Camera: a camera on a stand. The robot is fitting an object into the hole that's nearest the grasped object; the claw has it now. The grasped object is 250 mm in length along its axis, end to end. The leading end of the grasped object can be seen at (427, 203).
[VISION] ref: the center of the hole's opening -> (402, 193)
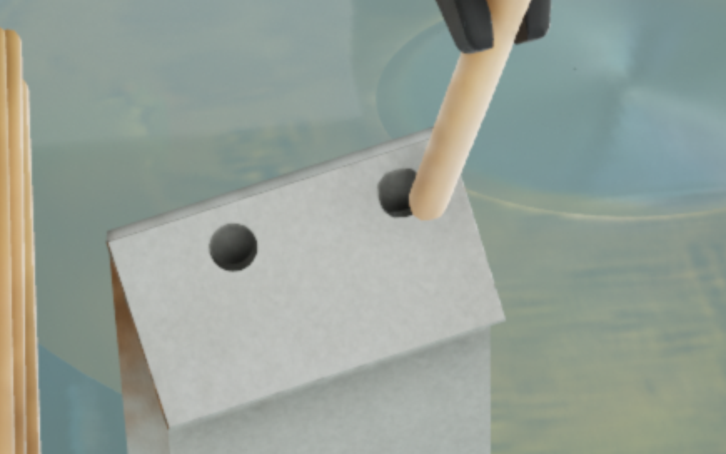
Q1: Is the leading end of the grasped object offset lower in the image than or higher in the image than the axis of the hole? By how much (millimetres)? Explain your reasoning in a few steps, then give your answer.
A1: Leading end at (427, 203), hole at (402, 193)
Gap along the axis ≈ 16.5 mm
Pushed straight in, it lands at (418, 196)
Its miss has a component of 3.8 px toward the bottom of the picture
Scale that way ≈ 5.02 px/mm
Offset = 3.8 / 5.02 = 0.8 mm
Final answer: 0.8 mm lower
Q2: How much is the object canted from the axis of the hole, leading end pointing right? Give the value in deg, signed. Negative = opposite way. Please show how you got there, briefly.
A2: Leading end at (427, 203)
50 mm back along its center line: (450, 141)
If it were straight, that would be at (456, 225)
The difference has a component of 4.7 px left
At about 5.68 px/mm, that's 4.7 / 5.68 = 0.8 mm
Its rear end leans asin(0.8 / 50) = 1° that way, so its leading end points right
Final answer: 1
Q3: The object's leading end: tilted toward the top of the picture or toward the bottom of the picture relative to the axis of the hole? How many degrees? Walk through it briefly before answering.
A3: Leading end at (427, 203)
50 mm back along its center line: (450, 141)
If it were straight, that would be at (456, 225)
The difference has a component of 82.9 px toward the top of the picture
At about 5.7 px/mm, that's 82.9 / 5.7 = 14.5 mm
Its rear end leans asin(14.5 / 50) = 17° that way, so its leading end points toward the bottom of the picture
Final answer: 17 degrees down
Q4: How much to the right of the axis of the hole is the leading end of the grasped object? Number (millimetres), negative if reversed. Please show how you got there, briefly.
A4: Leading end at (427, 203), hole at (402, 193)
Gap along the axis ≈ 16.5 mm
Pushed straight in, it lands at (418, 196)
Its miss has a component of 16.2 px right
Scale that way ≈ 5.0 px/mm
Offset = 16.2 / 5.0 = 3.2 mm
Final answer: 3.2
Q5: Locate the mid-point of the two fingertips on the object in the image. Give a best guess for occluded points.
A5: (504, 46)
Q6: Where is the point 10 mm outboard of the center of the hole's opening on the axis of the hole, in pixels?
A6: (407, 196)
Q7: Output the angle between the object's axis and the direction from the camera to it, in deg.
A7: 13
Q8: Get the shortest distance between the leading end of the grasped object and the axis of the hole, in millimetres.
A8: 3.3
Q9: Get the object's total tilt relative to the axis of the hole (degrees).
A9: 17
